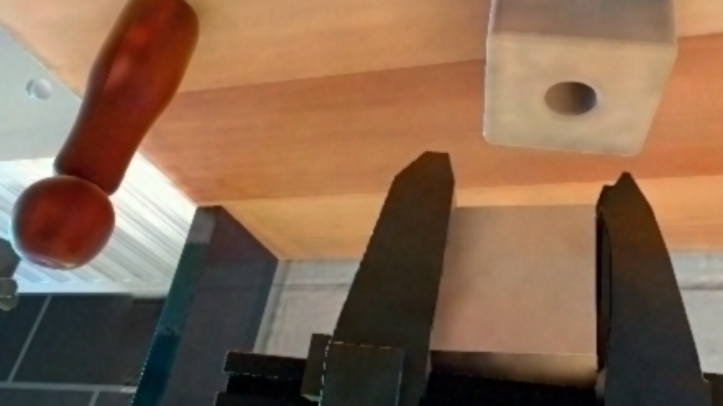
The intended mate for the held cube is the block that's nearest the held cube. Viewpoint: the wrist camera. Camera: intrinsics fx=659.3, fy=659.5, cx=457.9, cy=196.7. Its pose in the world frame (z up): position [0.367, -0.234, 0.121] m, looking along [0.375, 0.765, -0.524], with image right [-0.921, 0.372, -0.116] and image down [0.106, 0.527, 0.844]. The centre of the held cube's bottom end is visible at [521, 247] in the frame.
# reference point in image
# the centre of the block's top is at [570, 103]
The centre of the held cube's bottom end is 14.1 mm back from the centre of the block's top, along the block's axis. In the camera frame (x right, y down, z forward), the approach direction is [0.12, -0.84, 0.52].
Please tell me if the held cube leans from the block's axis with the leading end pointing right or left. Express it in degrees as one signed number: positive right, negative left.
0
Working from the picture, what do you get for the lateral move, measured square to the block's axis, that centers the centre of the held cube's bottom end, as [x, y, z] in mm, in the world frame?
[-15.4, -24.1, 0.0]
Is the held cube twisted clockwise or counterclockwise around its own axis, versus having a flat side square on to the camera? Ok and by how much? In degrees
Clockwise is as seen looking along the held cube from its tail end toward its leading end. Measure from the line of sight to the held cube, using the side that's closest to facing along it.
counterclockwise, 9°
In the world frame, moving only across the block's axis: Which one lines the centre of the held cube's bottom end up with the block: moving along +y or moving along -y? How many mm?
-y, 24.1 mm
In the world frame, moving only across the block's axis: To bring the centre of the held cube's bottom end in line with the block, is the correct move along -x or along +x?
-x
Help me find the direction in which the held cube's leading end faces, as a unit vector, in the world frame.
[0.02, 0.07, -1.00]
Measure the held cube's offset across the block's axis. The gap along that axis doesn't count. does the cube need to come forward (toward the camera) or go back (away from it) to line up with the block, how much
forward, 27.6 mm
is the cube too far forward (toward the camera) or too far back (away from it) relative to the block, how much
too far back, 27.6 mm
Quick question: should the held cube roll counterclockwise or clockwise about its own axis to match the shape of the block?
clockwise
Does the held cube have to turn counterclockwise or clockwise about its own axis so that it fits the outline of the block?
clockwise
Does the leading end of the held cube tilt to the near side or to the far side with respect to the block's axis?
far side
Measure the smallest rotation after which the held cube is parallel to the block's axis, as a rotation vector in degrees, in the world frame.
[-4, 1, 0]
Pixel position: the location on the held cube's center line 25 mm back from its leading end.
[512, 366]
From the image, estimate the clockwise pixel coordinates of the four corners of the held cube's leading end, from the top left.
[434, 206], [594, 203], [599, 283], [463, 281]
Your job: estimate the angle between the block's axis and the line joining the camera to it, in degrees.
50°
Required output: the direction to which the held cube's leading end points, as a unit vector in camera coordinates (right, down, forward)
[0.12, -0.80, 0.58]
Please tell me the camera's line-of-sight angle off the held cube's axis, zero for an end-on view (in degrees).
58°
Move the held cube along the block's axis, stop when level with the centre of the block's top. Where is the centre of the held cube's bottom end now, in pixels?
[526, 187]
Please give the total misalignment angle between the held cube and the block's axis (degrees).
4°
